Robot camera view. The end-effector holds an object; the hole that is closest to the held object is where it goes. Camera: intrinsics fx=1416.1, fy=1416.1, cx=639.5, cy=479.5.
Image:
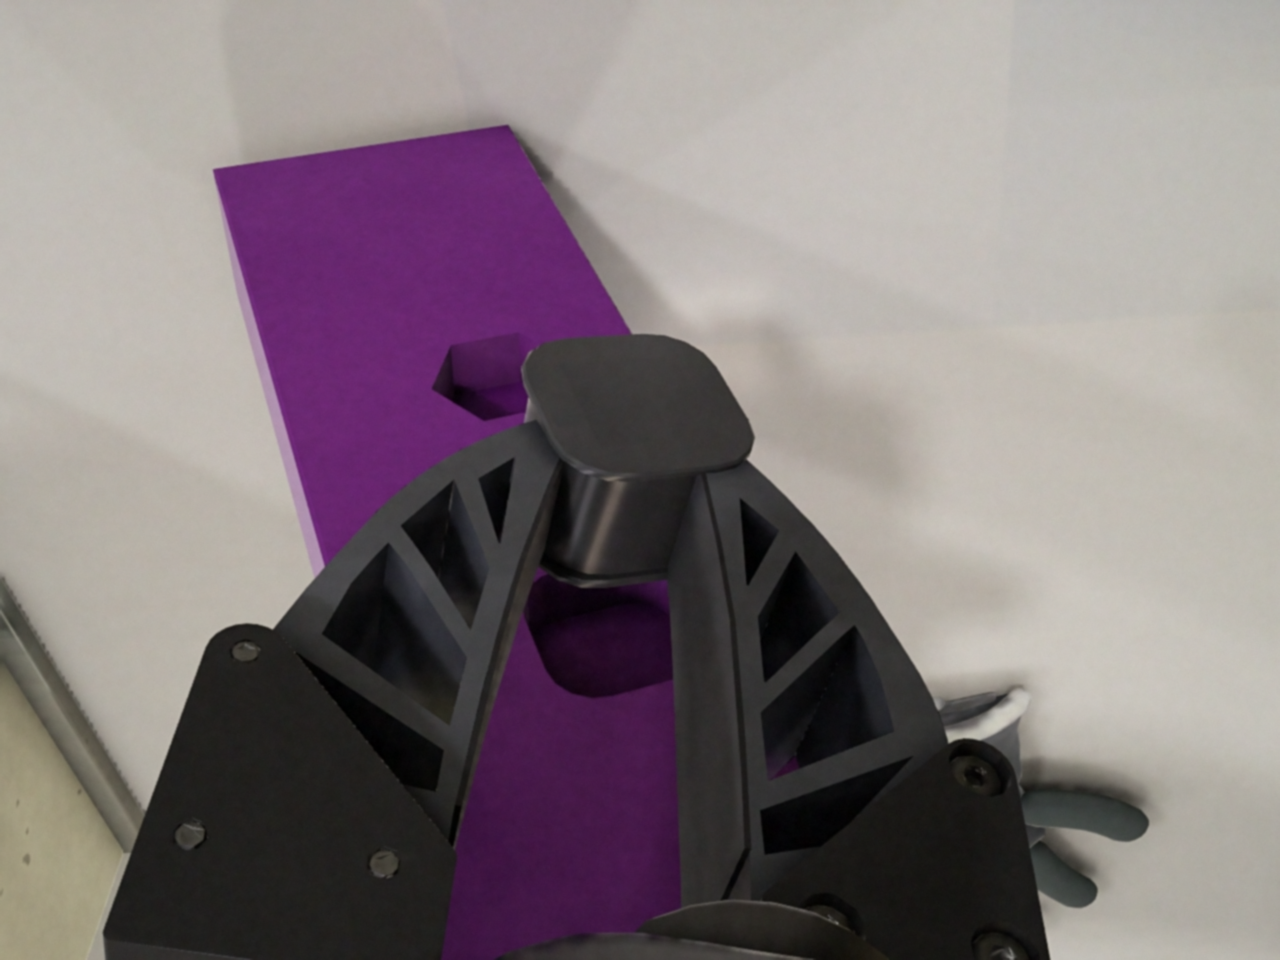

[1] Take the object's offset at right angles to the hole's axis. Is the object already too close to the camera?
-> Yes
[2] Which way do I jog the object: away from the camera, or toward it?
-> away
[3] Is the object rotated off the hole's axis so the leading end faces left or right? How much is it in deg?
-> 9.6° left
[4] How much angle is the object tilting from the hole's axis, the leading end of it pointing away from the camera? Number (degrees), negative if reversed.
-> -1.3
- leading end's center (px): (608, 517)
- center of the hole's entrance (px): (617, 621)
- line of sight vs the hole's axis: 41.3°
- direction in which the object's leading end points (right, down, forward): [-0.20, 0.73, 0.65]
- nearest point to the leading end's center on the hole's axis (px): (622, 456)
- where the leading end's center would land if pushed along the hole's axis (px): (604, 683)
